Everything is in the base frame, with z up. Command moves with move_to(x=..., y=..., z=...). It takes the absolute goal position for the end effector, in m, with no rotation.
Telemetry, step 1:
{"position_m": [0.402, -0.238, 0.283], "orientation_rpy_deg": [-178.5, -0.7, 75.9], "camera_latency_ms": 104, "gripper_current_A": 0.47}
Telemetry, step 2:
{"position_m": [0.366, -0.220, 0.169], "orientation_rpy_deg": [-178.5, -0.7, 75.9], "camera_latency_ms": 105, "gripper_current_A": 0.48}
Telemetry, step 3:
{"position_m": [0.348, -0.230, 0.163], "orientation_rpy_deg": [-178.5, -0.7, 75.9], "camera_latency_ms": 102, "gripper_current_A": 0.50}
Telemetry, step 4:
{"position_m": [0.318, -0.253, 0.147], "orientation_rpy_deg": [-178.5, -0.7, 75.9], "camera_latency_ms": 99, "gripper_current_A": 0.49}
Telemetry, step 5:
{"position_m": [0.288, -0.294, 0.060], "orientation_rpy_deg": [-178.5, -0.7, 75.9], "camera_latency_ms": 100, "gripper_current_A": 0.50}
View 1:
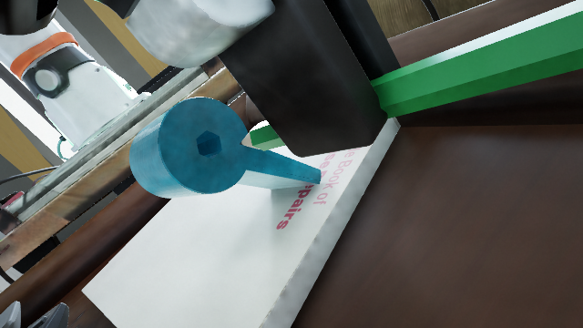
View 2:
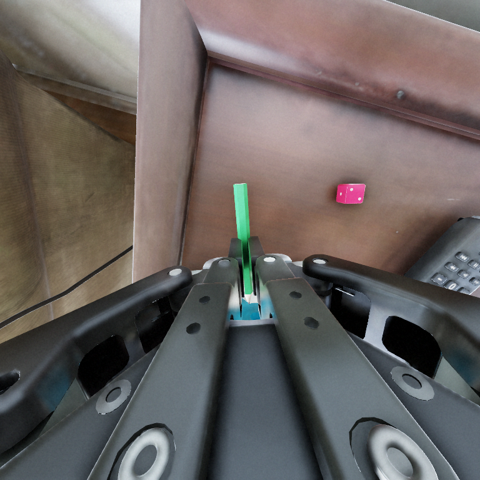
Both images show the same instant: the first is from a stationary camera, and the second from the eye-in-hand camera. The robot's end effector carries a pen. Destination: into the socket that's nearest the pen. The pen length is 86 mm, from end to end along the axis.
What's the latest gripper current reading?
0.50 A

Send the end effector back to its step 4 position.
move_to(x=0.318, y=-0.253, z=0.147)
